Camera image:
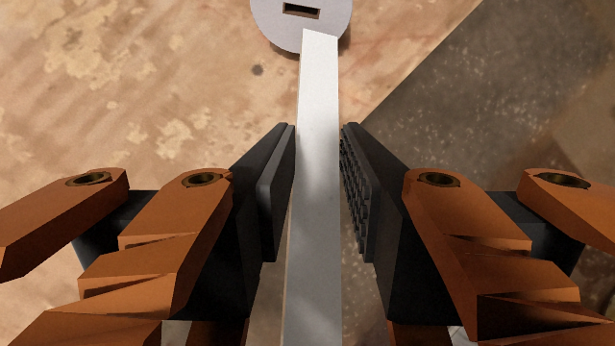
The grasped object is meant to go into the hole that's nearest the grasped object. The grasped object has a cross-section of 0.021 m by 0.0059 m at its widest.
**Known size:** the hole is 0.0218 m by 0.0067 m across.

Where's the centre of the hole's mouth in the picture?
(301, 11)
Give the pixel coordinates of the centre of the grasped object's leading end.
(319, 36)
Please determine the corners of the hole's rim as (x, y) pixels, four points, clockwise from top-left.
(284, 2), (318, 9), (316, 18), (284, 13)
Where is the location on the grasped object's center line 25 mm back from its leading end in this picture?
(318, 68)
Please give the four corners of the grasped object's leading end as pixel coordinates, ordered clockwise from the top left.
(303, 28), (337, 36), (334, 45), (301, 36)
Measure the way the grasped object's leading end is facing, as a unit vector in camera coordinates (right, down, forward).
[0.04, -0.92, 0.40]
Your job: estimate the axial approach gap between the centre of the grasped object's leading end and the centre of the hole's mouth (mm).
26.8
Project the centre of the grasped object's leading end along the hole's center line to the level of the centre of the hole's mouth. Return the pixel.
(320, 8)
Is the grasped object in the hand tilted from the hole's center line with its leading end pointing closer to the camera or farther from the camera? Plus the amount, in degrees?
1° closer
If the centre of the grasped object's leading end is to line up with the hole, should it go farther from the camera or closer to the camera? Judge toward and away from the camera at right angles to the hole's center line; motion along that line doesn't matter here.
Farther
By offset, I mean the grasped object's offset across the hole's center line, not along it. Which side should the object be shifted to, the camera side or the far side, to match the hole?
The far side, 2.7 mm.
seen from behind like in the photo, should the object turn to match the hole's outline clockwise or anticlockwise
anticlockwise
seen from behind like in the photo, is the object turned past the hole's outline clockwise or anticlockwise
clockwise
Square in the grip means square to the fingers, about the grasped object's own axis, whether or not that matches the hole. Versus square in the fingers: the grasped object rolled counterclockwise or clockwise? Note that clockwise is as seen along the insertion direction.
Clockwise
